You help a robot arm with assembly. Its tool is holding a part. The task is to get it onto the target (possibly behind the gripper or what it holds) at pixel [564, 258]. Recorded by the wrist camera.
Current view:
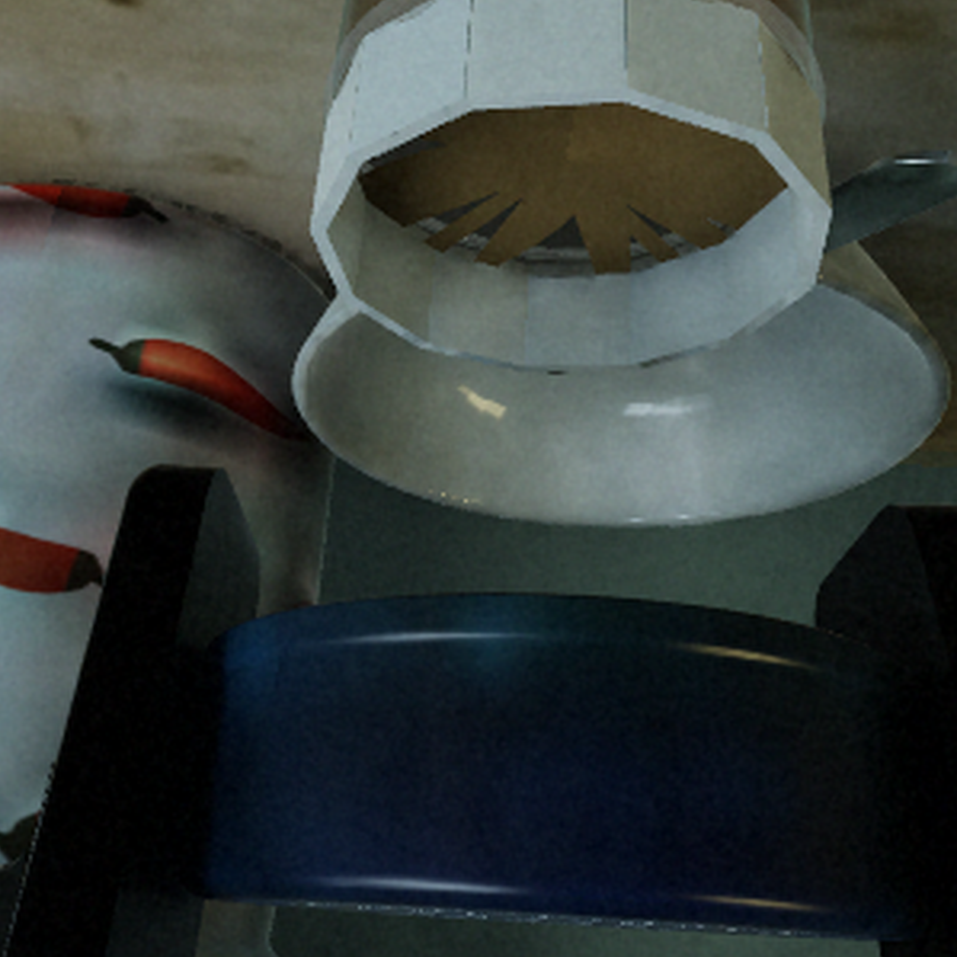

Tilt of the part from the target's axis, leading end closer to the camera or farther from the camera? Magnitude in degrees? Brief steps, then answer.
Leading end at [543, 682]
10 mm back along its center line: [542, 823]
If it were straight, that would be at [540, 823]
The difference has a component of 0.2 px farther from the camera
At about 1.46 px/mm, that's 0.2 / 1.46 = 0.1 mm
Its back end leans asin(0.1 / 10) = 1° that way, so its leading end points closer to the camera
Answer: 1° closer
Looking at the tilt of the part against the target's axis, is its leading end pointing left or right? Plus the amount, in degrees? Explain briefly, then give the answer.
Leading end at [543, 682]
10 mm back along its center line: [542, 823]
If it were straight, that would be at [540, 823]
The difference has a component of 2.3 px right
At about 13.82 px/mm, that's 2.3 / 13.82 = 0.2 mm
Its back end leans asin(0.2 / 10) = 1° that way, so its leading end points left
Answer: 1° left
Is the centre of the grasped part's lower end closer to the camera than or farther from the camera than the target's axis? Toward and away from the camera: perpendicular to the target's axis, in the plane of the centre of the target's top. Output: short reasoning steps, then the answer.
Leading end at [543, 682], target at [564, 258]
Gap along the axis ≈ 36.2 mm
Pushed straight on, it lands at [551, 283]
Its miss has a component of 24.5 px farther from the camera
Scale that way ≈ 5.84 px/mm
Offset = 24.5 / 5.84 = 4.2 mm
Answer: farther
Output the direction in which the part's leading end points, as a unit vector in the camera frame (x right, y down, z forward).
[0.05, -0.88, 0.48]
